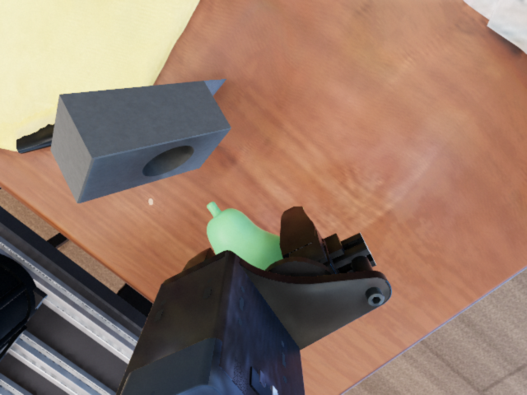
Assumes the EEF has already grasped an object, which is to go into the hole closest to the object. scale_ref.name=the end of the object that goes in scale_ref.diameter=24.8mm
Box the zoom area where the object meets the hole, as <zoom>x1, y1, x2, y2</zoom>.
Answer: <zoom>90, 90, 300, 300</zoom>
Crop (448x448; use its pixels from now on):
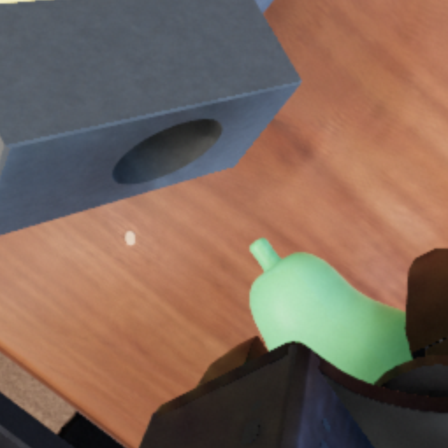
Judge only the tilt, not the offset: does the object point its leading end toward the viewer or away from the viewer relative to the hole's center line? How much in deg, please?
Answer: Toward, 5°
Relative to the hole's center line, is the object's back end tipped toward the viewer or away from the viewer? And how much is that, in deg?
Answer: Away, 5°
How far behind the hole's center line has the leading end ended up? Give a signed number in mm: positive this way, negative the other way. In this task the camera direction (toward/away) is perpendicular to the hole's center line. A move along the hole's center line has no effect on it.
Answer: -1.9
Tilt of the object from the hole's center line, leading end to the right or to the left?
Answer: Left
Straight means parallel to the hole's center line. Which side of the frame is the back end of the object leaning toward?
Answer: Right
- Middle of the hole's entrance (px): [168, 152]
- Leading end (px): [255, 241]
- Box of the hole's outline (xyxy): [112, 119, 222, 184]
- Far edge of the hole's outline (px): [179, 169]
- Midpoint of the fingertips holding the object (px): [353, 330]
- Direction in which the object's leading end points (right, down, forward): [-0.58, -0.81, 0.03]
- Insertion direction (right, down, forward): [-0.50, -0.86, 0.14]
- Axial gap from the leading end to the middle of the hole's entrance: 28.4 mm
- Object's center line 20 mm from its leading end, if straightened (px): [299, 319]
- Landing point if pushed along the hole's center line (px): [196, 135]
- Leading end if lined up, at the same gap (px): [227, 258]
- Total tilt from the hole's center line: 8°
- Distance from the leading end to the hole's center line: 7.7 mm
